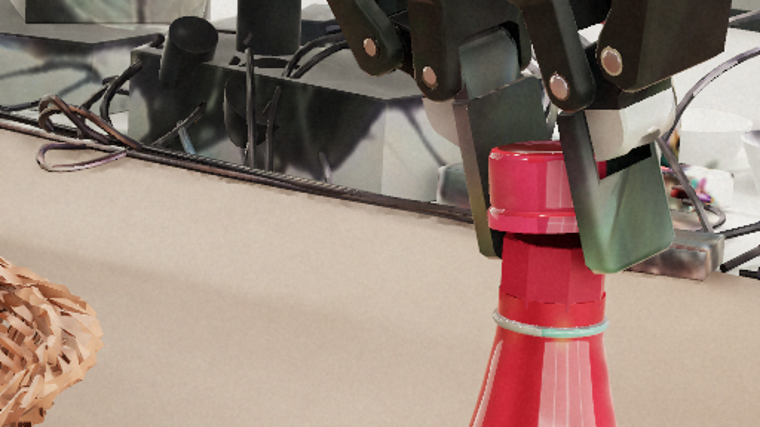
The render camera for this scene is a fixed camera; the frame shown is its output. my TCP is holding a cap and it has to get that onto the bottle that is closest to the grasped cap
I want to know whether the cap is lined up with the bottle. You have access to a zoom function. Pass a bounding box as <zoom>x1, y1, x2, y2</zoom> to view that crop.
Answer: <zoom>430, 110, 650, 330</zoom>
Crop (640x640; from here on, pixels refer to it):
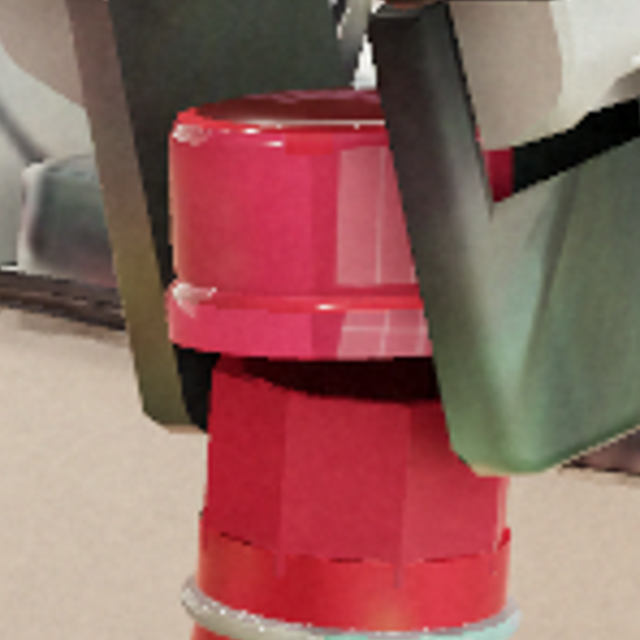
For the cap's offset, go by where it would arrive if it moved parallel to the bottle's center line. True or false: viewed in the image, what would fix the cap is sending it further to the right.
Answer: True
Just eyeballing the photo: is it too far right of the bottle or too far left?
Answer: It's too far left.
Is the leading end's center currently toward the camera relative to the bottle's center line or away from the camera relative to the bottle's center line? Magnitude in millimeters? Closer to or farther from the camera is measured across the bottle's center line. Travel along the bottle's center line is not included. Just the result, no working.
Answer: 1.5 mm toward
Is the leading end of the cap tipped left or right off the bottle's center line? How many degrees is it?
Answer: 5 degrees right
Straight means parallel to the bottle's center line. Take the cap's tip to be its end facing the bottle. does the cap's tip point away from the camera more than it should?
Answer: no
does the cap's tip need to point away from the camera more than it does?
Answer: yes
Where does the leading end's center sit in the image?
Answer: x=359, y=331
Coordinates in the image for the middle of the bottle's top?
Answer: x=365, y=369
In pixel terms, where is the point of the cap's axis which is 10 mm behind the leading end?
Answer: x=356, y=202
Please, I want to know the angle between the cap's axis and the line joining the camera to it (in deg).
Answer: 82
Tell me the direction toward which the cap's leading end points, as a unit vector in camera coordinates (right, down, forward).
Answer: [0.03, 0.99, 0.13]
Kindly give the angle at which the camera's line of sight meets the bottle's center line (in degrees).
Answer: 77
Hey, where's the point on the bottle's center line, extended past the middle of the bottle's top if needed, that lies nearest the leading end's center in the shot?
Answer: x=368, y=327
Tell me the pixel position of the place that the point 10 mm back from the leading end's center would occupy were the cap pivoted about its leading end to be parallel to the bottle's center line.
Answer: x=368, y=204
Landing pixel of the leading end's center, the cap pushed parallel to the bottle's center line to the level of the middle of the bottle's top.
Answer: x=357, y=372
